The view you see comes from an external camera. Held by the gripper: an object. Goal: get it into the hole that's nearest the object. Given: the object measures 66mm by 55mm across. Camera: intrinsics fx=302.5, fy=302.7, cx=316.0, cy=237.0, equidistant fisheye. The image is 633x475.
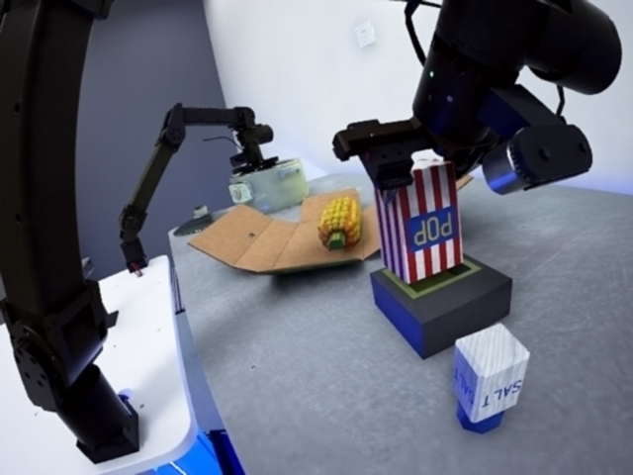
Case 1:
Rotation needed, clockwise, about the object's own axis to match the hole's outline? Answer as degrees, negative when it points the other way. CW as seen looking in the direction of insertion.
0
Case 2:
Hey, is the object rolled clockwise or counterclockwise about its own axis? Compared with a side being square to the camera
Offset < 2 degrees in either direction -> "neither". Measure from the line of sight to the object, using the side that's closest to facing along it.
Counterclockwise
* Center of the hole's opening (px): (430, 270)
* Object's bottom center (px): (421, 263)
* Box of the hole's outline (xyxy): [390, 251, 472, 292]
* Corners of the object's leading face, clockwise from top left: (382, 263), (432, 246), (462, 262), (407, 284)
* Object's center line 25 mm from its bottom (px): (419, 240)
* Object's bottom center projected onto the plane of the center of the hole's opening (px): (422, 271)
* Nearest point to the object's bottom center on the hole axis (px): (430, 261)
